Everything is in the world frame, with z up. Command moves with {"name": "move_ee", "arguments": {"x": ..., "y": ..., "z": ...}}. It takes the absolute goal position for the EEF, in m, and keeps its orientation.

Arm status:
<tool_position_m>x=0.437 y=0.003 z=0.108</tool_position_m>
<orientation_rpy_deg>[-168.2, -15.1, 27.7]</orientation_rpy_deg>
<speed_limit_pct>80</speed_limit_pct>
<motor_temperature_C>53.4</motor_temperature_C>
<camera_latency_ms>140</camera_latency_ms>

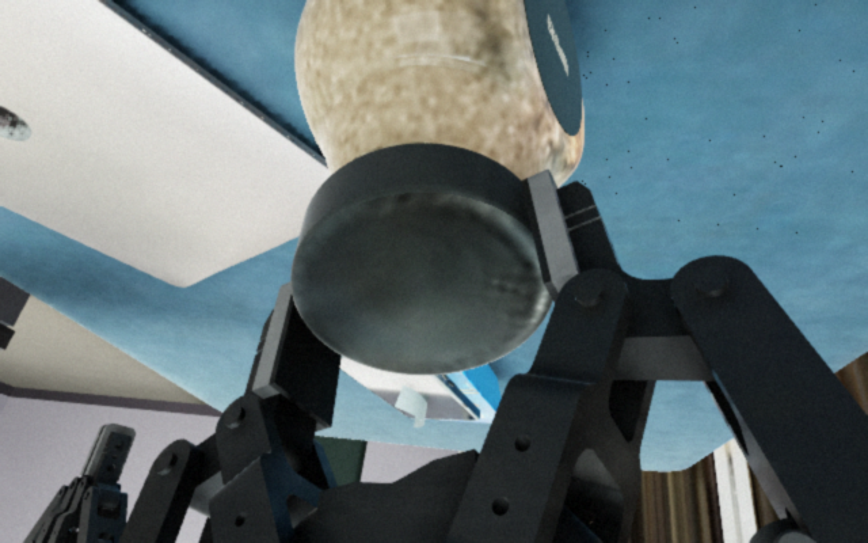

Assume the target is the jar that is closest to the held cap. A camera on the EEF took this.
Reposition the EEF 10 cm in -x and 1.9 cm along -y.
{"name": "move_ee", "arguments": {"x": 0.337, "y": -0.016, "z": 0.108}}
